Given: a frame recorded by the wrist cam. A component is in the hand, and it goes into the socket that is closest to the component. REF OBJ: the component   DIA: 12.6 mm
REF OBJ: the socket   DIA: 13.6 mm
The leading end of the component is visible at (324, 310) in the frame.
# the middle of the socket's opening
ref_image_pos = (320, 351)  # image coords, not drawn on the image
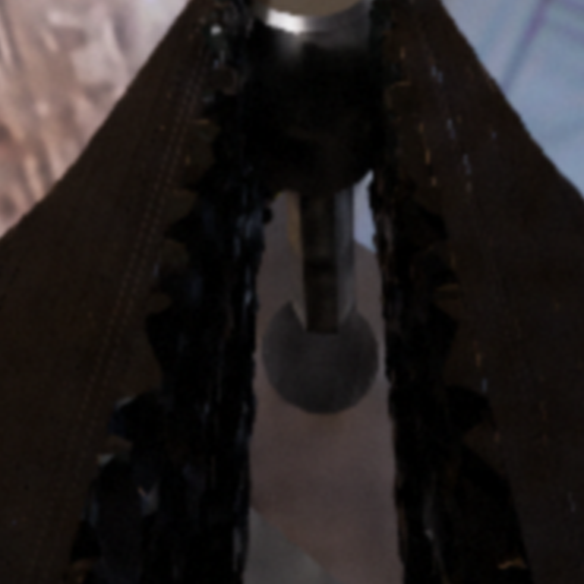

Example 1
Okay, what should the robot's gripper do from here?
Swing the component's back end 7 deg right, pivoting on its leading end. Move the component 3 mm away from the camera. Then push it straight in.

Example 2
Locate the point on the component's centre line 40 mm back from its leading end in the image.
(312, 30)

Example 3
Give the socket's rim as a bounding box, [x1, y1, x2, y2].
[261, 294, 378, 414]

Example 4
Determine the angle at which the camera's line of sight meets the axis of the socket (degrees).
30 deg

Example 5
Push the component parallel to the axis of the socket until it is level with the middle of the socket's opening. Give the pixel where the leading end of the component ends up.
(312, 381)
